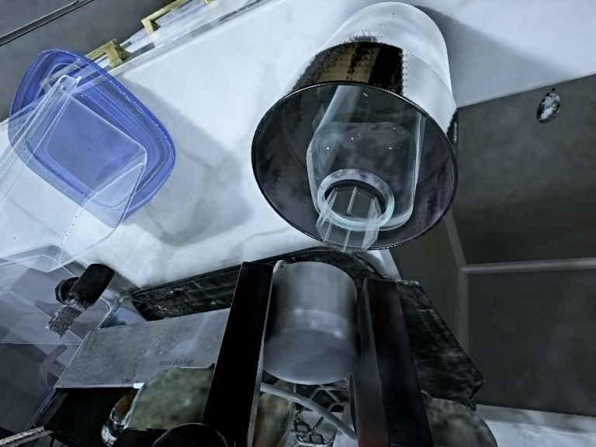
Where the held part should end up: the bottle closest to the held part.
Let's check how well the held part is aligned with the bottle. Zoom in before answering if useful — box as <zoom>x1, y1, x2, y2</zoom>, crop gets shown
<zoom>140, 110, 420, 390</zoom>
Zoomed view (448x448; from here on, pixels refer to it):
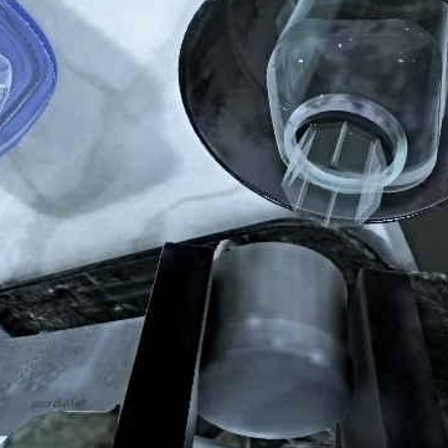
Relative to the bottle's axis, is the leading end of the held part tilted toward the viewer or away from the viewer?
Away
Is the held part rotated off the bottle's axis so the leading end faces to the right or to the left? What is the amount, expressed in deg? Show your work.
Leading end at (273, 290)
10 mm back along its center line: (271, 344)
If it were straight, that would be at (255, 345)
The difference has a component of 15.3 px to the right
At about 6.81 px/mm, that's 15.3 / 6.81 = 2.2 mm
Its tail end leans asin(2.2 / 10) = 13° that way, so its leading end points to the left
Answer: Left, 13°
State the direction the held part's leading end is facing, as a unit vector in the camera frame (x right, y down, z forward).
[0.05, -0.65, 0.76]
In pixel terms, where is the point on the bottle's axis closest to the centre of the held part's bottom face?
(299, 299)
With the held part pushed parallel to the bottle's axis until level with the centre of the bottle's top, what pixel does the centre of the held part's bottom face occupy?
(307, 189)
